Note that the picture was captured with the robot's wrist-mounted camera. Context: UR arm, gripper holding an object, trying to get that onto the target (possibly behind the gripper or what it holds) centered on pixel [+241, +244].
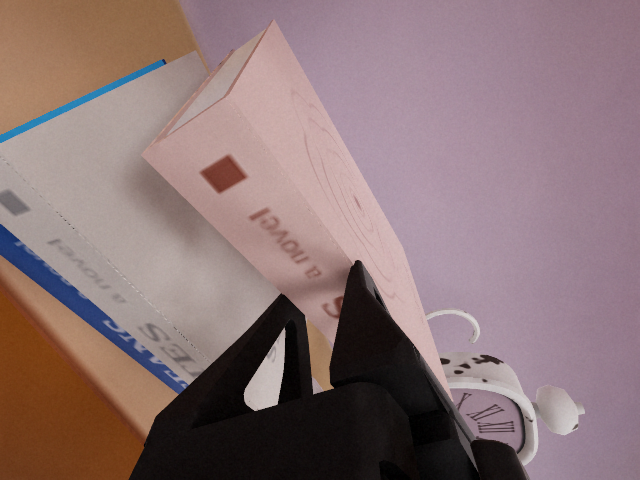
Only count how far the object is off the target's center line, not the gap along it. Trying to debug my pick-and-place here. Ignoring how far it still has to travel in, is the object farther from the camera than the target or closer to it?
Farther

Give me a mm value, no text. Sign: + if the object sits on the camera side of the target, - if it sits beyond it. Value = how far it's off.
-12

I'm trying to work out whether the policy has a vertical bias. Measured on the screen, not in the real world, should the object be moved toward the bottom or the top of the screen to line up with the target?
Top

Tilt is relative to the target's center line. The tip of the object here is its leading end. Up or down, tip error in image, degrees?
Down 11°

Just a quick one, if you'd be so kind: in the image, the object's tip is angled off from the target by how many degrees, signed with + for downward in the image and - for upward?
+11°

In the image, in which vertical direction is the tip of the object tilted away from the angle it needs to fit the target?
Down
